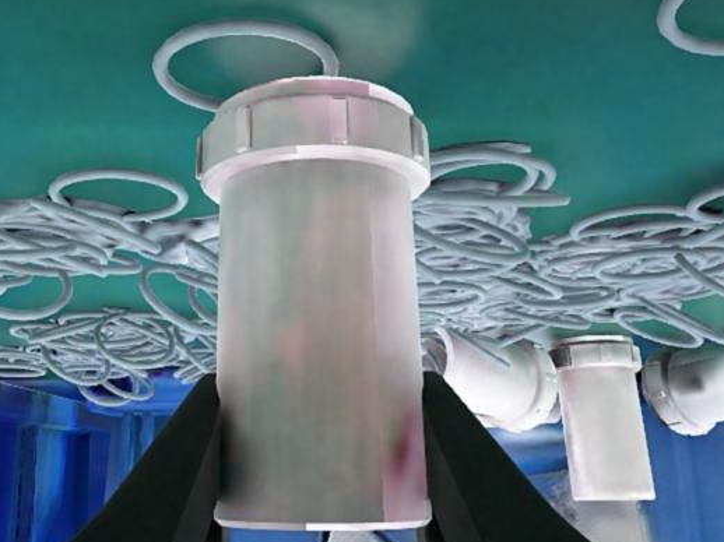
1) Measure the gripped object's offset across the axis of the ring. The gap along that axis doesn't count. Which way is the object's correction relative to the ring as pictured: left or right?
Left

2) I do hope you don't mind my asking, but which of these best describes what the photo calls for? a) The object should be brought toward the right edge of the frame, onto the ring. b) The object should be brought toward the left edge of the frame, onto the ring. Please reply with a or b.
b

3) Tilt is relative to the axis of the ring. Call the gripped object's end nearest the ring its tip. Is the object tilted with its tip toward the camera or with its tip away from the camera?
It's tilted 2° with its tip toward the camera.

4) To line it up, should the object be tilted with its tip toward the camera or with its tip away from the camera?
Tilt it 2° with its tip away from the camera.

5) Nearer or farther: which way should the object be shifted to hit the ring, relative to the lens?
Nearer

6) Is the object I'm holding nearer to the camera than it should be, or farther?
It's farther than it should be.
